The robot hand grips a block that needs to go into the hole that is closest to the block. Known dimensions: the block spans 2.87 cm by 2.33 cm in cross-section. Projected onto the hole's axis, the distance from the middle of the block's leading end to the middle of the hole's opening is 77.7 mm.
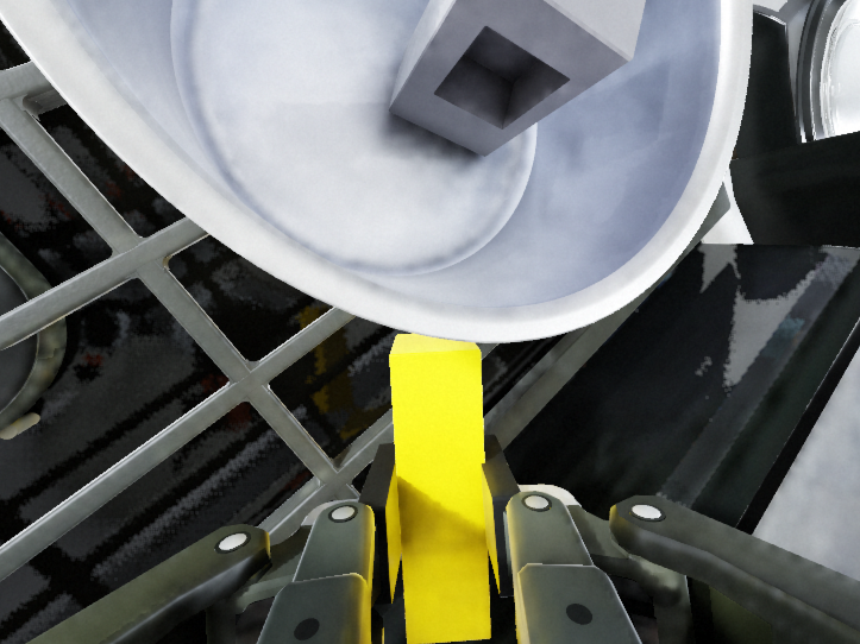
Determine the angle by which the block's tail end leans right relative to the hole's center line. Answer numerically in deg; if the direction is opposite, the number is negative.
16
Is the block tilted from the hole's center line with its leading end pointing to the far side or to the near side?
Near side
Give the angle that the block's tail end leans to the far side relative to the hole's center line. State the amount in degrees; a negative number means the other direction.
10
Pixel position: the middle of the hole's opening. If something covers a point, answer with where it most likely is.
(495, 87)
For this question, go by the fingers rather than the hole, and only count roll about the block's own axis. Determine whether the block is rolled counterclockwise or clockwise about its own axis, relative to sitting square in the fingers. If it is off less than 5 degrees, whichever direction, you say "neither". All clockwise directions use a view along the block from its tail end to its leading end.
neither
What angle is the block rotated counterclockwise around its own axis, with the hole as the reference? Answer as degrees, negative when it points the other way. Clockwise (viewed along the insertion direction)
20
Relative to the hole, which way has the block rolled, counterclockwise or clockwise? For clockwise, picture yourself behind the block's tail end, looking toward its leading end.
Counterclockwise
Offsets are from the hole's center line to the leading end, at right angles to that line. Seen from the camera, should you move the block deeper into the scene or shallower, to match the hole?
Shallower
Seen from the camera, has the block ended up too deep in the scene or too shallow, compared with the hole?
Too deep
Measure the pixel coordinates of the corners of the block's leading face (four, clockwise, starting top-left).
(396, 334), (466, 330), (480, 349), (389, 354)
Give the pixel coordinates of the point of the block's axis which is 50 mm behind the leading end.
(440, 501)
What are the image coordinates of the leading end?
(433, 340)
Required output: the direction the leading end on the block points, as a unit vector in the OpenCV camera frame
[-0.05, -0.99, -0.10]
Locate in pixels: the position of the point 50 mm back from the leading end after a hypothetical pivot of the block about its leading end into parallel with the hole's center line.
(391, 512)
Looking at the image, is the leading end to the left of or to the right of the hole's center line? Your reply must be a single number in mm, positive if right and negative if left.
-0.2
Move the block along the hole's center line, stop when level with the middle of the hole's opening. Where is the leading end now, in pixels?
(493, 93)
